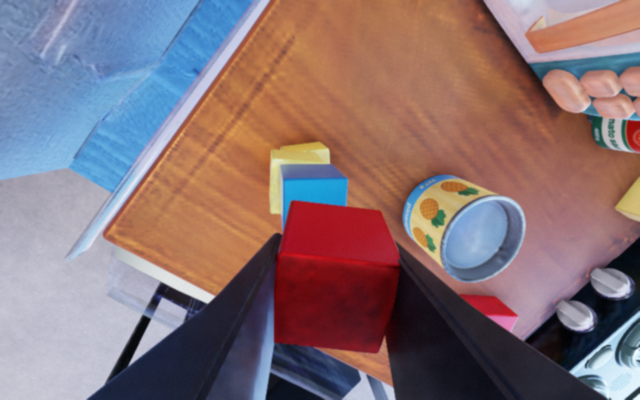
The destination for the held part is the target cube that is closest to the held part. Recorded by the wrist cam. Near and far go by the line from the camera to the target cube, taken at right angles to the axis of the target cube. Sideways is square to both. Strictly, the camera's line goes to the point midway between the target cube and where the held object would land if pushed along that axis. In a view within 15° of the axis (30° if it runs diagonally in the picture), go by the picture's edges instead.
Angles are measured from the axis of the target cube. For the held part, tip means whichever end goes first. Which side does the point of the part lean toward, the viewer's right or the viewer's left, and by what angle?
The viewer's right, 12°
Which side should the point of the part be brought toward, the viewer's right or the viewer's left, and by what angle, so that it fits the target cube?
The viewer's left, 12°
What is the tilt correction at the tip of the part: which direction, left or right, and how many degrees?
Left, 12°
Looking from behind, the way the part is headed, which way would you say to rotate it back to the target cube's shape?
Counterclockwise.
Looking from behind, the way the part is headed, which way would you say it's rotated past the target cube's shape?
Clockwise.
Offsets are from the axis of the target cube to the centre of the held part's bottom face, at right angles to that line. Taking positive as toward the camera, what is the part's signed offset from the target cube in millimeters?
+2 mm
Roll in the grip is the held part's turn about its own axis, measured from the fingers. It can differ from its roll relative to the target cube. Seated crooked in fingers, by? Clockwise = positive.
+6°
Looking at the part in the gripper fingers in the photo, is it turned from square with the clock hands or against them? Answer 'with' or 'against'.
with
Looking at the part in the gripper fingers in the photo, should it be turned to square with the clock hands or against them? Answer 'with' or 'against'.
against
